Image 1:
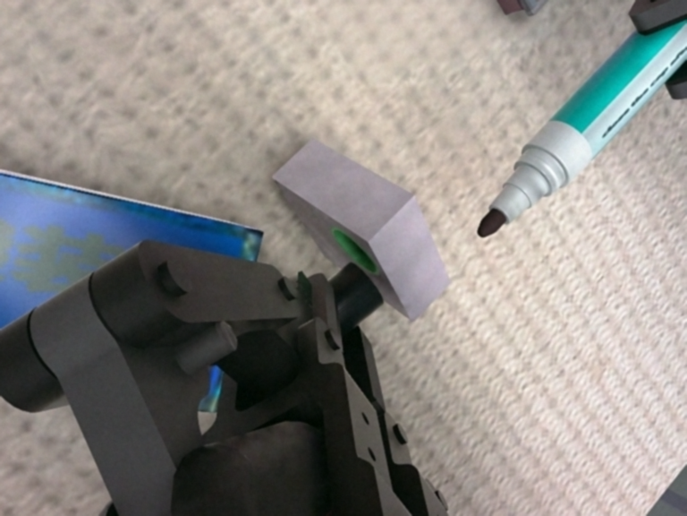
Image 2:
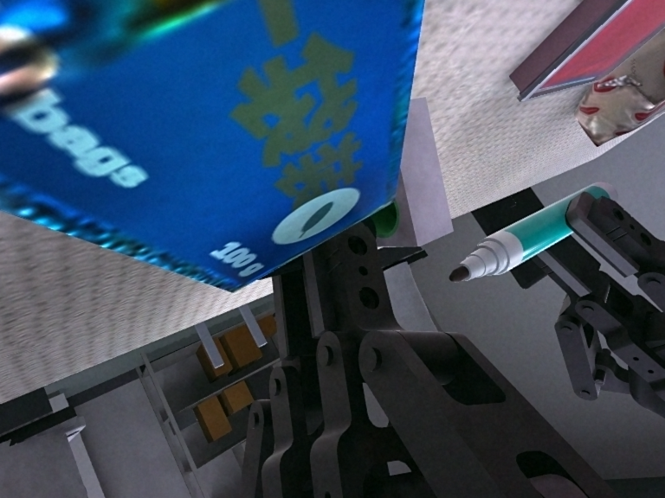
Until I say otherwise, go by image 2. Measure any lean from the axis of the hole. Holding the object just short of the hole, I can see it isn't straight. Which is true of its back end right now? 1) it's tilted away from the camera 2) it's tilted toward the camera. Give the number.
2

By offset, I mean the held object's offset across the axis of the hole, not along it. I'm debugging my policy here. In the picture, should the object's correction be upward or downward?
Upward

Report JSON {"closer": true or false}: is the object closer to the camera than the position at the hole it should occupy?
{"closer": false}

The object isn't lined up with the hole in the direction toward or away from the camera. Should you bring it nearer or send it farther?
Nearer

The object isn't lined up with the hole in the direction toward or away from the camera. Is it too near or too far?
Too far

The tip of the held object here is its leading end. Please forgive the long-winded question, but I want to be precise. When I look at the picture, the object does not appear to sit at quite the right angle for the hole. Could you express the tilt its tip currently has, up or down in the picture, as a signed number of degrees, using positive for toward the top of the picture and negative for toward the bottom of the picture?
-5°
